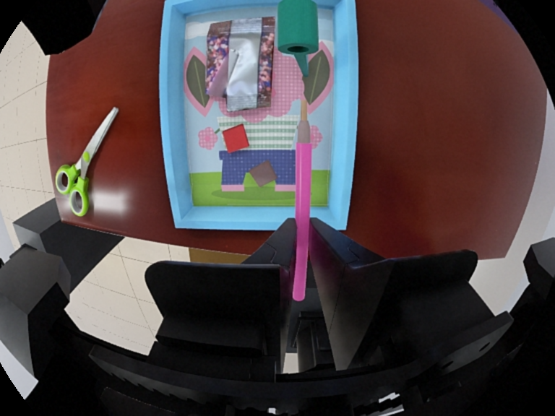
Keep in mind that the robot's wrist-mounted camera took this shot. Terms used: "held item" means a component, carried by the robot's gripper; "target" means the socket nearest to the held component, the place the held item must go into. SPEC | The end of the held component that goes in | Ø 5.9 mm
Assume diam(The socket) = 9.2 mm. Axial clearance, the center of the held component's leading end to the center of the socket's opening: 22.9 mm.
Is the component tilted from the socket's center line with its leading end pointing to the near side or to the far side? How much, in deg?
1 degree to the far side
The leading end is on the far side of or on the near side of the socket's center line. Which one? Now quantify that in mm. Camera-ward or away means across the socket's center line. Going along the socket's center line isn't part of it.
2.5 mm to the far side
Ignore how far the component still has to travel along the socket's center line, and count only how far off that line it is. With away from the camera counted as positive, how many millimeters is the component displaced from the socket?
2.5 mm
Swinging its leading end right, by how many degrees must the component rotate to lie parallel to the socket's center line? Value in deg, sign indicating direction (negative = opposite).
1
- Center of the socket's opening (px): [298, 49]
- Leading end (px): [303, 100]
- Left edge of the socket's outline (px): [287, 49]
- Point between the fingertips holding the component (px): [299, 227]
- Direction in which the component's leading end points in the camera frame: [-0.01, -0.93, -0.37]
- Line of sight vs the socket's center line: 72 degrees
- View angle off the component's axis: 83 degrees
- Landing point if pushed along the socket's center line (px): [303, 51]
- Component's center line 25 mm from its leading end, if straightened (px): [303, 156]
